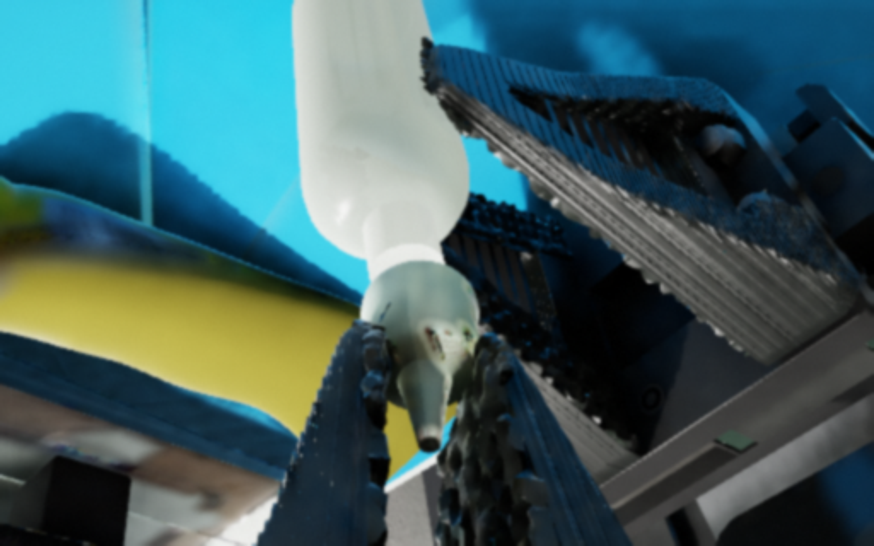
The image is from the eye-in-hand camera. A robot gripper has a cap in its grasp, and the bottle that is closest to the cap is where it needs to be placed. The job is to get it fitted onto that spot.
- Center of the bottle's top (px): (407, 271)
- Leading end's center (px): (419, 309)
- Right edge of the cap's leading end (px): (478, 301)
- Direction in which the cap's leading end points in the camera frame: [-0.06, -0.54, 0.84]
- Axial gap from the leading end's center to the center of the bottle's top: 12 mm

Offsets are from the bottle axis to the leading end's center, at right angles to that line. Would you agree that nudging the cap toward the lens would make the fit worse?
Yes

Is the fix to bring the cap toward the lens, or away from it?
Away from the lens, 5 mm.

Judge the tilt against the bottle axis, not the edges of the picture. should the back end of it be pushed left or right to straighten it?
right

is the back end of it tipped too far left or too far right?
left

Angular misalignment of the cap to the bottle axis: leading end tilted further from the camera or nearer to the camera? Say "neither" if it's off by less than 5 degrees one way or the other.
Further
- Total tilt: 15 degrees
